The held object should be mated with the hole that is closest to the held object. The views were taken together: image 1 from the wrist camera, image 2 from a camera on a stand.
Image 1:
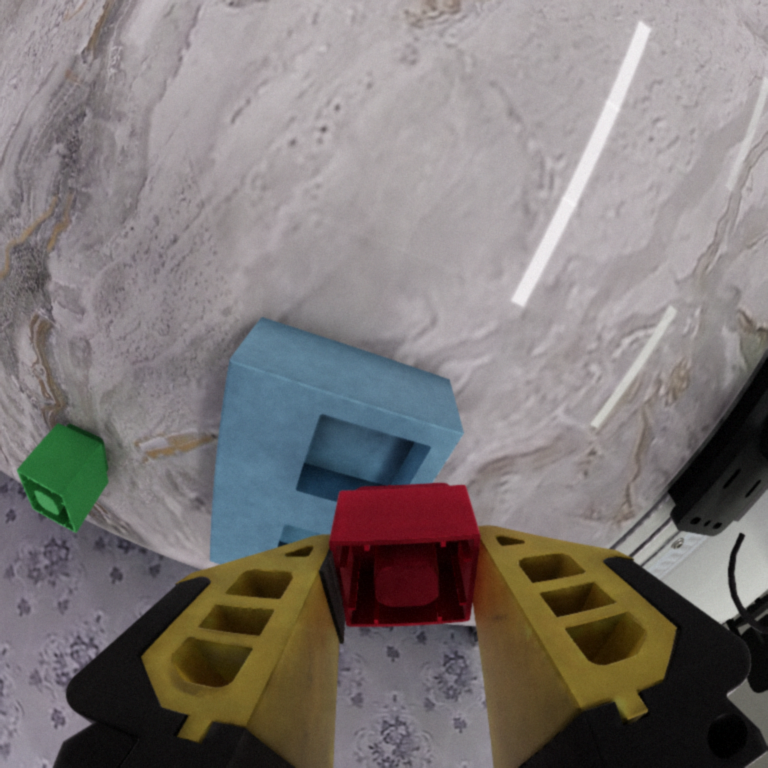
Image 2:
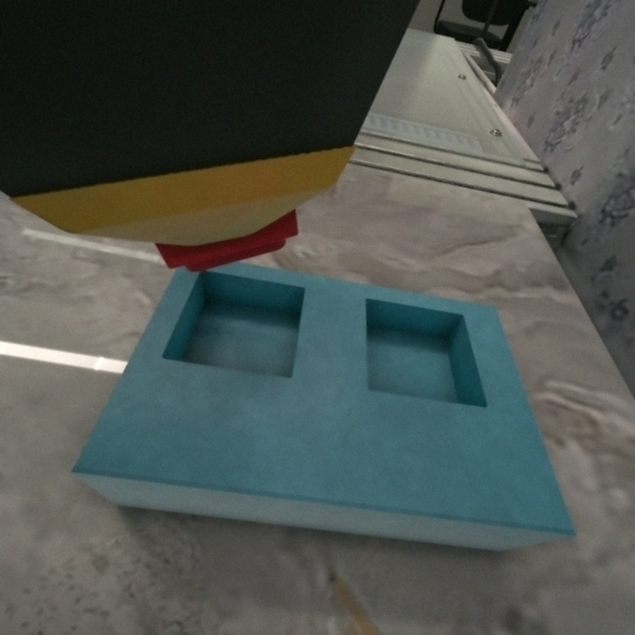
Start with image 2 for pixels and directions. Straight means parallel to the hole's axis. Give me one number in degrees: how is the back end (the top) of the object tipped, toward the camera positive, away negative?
+2.0°
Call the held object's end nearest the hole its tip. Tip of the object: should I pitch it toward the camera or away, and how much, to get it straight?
Toward, 2.0°
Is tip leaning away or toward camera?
away
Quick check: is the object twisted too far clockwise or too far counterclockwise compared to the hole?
counterclockwise
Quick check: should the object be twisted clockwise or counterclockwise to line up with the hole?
clockwise
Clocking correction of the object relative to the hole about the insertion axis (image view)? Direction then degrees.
CW 24.2 deg
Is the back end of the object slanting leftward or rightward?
It slants leftward.
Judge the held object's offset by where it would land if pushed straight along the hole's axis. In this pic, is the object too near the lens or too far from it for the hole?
Too far
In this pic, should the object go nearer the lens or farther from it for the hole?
Nearer
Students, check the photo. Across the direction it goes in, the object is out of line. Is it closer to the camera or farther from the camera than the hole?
Farther
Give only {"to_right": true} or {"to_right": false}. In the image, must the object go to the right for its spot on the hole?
{"to_right": true}
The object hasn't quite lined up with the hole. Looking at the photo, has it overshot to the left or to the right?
It has overshot to the left.
